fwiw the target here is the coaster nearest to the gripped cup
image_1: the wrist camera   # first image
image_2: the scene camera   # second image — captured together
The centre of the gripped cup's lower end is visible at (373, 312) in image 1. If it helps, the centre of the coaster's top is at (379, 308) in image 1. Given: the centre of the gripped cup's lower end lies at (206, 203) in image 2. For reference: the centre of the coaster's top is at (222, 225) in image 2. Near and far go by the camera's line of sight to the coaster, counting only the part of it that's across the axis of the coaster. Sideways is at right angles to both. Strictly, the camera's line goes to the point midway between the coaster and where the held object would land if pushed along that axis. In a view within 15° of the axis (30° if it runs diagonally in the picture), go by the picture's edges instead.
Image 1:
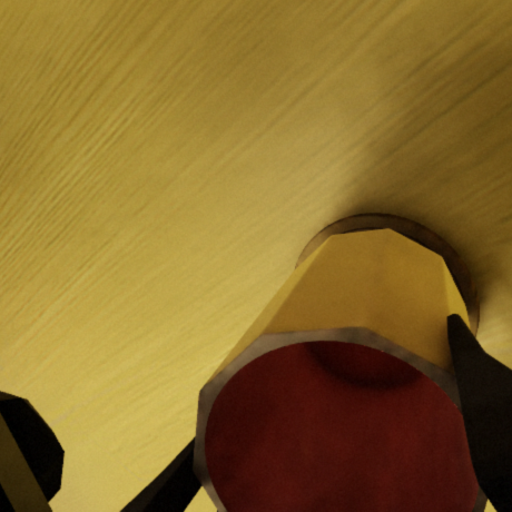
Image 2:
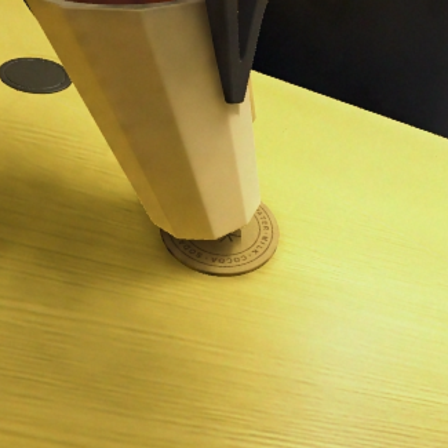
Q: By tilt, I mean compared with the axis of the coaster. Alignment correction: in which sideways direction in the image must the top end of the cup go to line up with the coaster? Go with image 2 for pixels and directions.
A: Right
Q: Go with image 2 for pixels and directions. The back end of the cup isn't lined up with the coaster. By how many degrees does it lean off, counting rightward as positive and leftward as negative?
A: -10°
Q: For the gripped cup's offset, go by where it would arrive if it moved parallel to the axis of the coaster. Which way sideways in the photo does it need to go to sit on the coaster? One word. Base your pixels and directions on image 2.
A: right
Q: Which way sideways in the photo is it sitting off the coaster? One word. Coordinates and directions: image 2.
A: left
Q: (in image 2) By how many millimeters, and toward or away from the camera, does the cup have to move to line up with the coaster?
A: 2.3 mm away from the camera.
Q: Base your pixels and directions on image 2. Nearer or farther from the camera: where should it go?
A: farther
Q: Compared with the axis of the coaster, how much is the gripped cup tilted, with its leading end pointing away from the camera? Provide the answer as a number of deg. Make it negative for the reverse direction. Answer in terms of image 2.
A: -6
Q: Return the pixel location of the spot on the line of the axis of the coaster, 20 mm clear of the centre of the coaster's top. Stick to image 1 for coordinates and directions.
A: (367, 327)
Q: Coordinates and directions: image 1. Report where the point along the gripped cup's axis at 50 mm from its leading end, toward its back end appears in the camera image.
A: (360, 367)
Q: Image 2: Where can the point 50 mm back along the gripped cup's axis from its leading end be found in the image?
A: (182, 127)
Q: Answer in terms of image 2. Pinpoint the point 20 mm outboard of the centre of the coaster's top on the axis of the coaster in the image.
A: (221, 206)
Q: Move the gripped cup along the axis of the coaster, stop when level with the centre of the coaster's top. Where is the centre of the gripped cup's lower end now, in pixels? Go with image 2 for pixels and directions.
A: (209, 227)
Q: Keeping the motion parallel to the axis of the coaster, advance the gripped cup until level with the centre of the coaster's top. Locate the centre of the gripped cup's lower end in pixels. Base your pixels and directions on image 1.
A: (387, 291)
